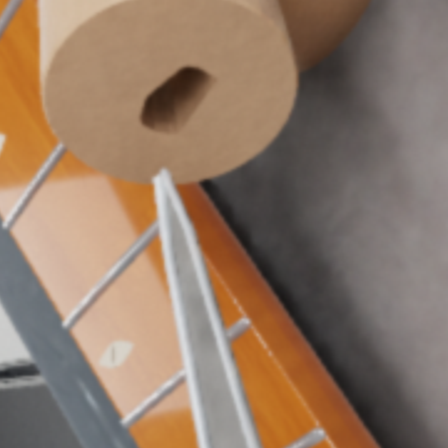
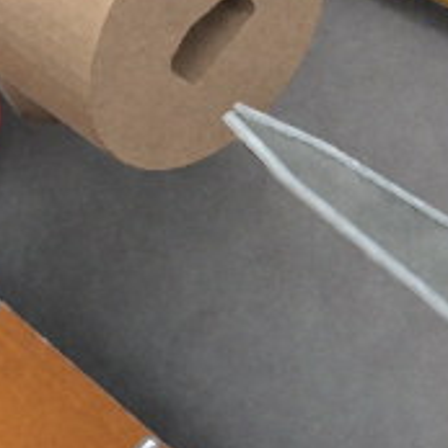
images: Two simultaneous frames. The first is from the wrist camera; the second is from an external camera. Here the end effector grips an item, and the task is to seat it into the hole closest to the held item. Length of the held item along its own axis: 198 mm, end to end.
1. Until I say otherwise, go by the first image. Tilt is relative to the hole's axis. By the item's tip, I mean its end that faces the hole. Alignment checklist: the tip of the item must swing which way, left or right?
right
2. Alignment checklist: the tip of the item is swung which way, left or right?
left
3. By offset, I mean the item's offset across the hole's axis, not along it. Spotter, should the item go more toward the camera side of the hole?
Yes
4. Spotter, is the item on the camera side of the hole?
No
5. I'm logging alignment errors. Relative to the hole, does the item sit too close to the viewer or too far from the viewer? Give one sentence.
It sits too far from the viewer.
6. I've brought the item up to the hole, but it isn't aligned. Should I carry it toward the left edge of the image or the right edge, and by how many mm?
The right edge, 3.1 mm
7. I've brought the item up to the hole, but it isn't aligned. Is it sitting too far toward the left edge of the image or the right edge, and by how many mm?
The left edge, 3.1 mm
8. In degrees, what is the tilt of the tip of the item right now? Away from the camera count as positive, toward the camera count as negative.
-3°
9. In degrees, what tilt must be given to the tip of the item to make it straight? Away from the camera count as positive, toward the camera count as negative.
+3°
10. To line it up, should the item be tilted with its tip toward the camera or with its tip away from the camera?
Tilt it 3° with its tip away from the camera.
